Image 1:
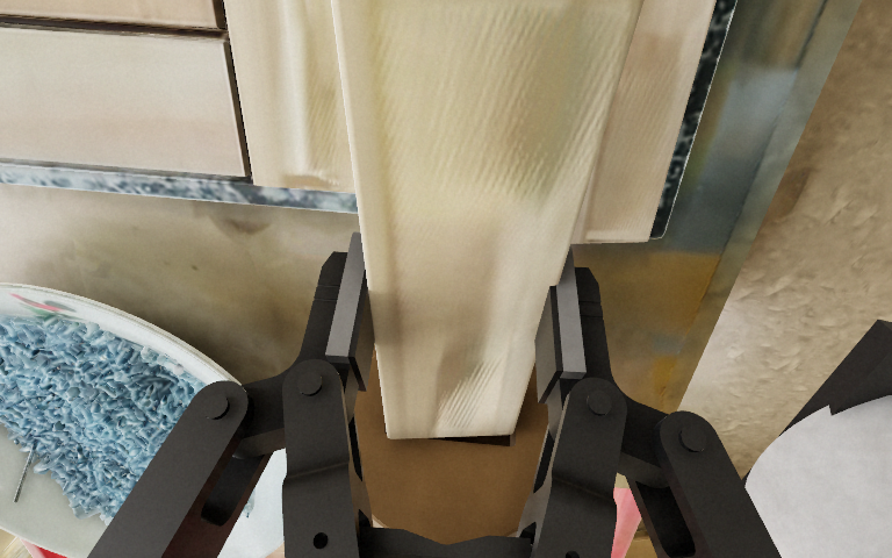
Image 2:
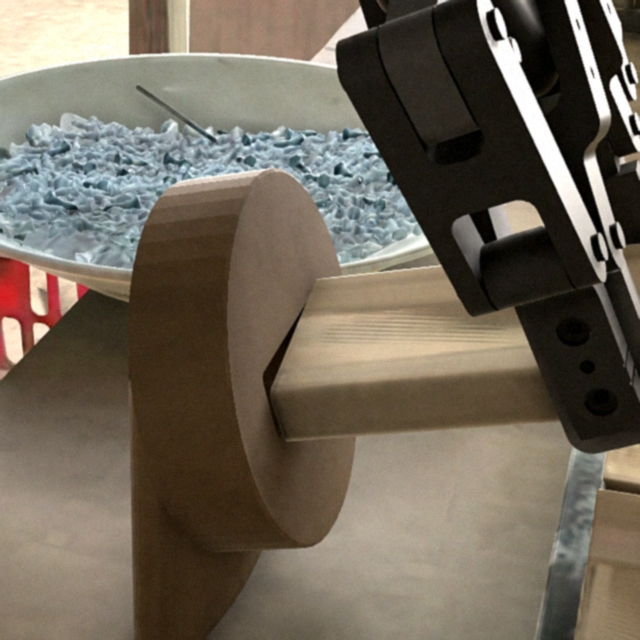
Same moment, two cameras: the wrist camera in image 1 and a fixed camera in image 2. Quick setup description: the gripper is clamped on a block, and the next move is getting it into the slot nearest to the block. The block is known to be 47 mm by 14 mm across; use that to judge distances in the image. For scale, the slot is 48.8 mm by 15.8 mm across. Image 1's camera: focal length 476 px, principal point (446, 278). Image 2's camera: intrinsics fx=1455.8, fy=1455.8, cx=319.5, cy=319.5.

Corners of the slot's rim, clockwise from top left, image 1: (390, 396), (515, 407), (516, 447), (383, 434)
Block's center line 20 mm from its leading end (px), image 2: (385, 348)
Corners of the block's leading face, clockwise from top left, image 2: (315, 276), (330, 325), (285, 444), (267, 392)

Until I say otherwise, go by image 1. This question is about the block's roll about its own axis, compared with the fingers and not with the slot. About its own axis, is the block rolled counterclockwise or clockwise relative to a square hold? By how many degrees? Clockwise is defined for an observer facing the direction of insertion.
6° counterclockwise
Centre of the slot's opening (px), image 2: (299, 356)
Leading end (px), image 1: (449, 419)
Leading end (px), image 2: (301, 356)

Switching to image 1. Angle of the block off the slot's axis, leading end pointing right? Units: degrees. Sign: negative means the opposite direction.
0
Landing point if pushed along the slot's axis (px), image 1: (449, 419)

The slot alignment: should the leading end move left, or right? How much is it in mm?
0.5 mm right
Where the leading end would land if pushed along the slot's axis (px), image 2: (300, 356)

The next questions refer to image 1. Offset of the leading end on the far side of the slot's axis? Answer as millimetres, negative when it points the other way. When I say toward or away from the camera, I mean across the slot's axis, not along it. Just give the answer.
0.3
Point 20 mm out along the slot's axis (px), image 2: (383, 348)
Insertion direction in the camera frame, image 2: [-0.94, 0.09, 0.32]

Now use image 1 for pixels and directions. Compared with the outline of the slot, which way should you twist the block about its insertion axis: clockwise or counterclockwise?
Twist it clockwise.

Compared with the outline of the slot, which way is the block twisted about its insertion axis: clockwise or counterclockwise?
It's twisted counterclockwise.
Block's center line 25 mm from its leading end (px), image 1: (452, 385)
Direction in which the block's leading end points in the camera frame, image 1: [-0.03, 0.69, 0.73]
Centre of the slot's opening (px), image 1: (451, 420)
